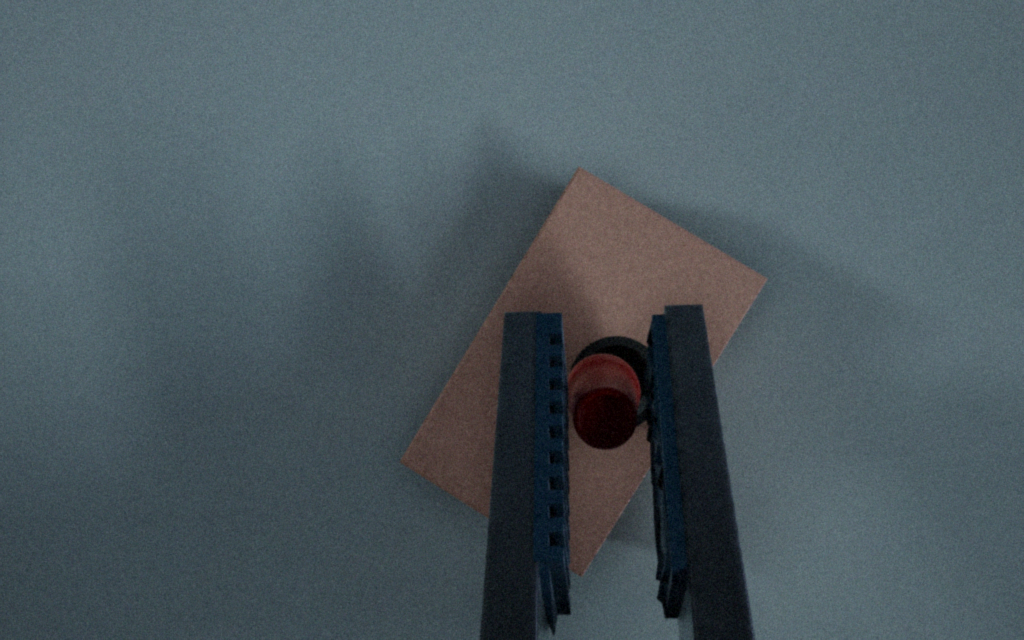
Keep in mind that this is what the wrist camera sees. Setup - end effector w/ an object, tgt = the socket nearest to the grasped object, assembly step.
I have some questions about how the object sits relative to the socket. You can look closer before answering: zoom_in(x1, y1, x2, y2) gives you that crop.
zoom_in(490, 270, 690, 470)
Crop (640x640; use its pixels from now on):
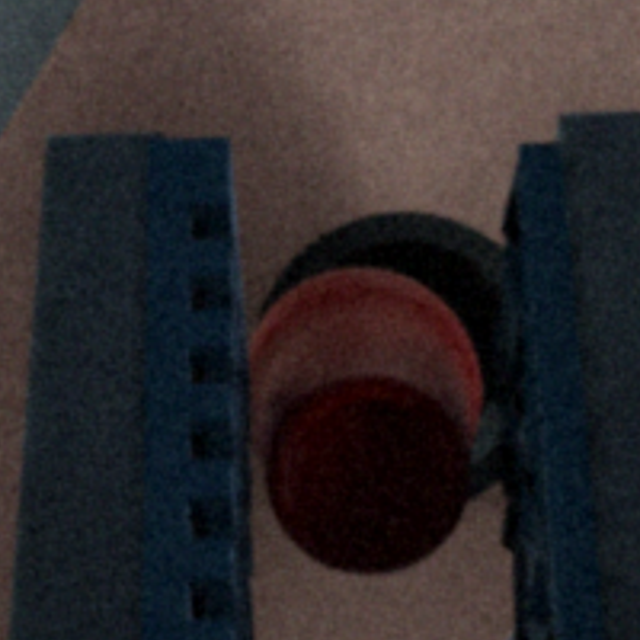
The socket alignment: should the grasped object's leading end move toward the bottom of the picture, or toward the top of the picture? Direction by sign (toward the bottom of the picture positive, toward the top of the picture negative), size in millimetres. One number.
-0.6
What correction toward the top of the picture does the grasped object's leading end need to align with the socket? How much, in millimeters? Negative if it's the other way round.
0.6
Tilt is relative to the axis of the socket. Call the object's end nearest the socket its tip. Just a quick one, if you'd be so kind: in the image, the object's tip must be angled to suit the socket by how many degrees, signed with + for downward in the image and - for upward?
+4°
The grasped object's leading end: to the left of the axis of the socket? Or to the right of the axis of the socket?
left
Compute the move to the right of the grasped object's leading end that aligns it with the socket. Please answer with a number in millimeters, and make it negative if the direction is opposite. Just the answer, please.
2.9
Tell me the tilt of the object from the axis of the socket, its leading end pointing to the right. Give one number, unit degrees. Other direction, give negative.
1
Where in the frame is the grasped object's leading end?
[360, 382]
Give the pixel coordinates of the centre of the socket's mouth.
[403, 363]
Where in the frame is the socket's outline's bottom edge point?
[403, 485]
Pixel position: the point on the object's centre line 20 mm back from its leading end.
[364, 437]
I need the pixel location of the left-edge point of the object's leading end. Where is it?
[243, 381]
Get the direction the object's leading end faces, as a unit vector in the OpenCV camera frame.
[0.09, -0.07, 0.99]
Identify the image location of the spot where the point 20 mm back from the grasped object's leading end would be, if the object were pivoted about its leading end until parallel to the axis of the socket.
[368, 414]
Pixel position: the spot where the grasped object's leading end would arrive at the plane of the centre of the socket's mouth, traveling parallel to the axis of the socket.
[357, 372]
